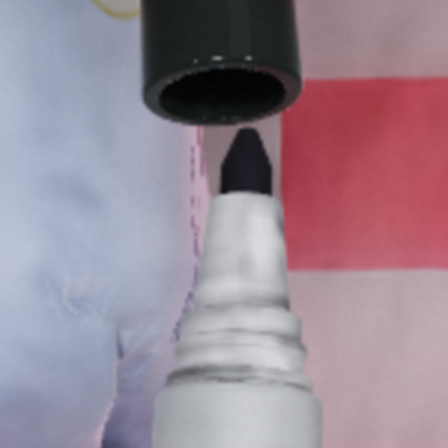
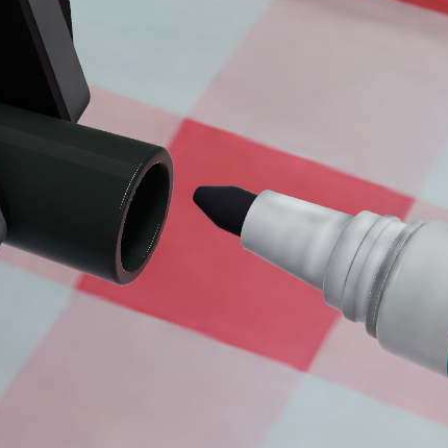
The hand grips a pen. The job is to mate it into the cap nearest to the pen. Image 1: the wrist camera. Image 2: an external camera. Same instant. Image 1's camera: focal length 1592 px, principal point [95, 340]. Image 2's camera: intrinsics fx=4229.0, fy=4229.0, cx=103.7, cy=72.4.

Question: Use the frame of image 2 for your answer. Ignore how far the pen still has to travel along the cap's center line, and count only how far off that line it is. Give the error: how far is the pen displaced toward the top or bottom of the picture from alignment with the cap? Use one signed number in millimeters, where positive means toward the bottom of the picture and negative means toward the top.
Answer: -4.3 mm
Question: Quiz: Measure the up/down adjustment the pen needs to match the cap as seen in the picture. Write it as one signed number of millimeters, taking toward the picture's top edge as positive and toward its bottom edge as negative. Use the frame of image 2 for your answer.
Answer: -4.3 mm
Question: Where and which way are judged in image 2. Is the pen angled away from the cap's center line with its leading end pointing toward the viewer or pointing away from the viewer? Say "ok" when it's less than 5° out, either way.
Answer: ok
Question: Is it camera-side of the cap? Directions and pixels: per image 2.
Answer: Yes.
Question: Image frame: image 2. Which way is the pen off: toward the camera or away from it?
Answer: Toward the camera, 2.1 mm.
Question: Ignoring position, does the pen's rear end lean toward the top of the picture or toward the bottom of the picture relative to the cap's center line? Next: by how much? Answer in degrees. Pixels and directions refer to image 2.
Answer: 5.4° down
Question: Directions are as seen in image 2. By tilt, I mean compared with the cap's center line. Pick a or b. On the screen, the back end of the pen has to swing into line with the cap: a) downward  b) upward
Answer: b
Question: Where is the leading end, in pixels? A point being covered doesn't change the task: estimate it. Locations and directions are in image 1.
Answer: [247, 129]
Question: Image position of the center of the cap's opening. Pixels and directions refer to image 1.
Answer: [222, 95]
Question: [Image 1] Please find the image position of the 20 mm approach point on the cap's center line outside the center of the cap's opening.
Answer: [233, 285]
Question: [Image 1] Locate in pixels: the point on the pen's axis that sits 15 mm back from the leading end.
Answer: [243, 277]
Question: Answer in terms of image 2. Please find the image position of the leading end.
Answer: [195, 193]
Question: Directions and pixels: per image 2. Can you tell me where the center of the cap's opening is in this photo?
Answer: [144, 217]
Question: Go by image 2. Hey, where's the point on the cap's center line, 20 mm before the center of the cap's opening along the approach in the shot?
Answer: [308, 268]
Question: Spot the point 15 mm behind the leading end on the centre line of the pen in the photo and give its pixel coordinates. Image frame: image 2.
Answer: [314, 243]
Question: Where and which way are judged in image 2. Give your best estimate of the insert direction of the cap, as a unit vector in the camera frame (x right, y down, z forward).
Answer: [-0.91, -0.28, 0.32]
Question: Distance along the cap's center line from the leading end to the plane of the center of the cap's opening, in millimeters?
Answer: 5.5 mm
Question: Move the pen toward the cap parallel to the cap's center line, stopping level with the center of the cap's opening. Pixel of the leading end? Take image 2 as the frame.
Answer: [150, 179]
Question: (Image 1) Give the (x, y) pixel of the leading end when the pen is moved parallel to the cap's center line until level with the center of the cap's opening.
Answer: [244, 77]
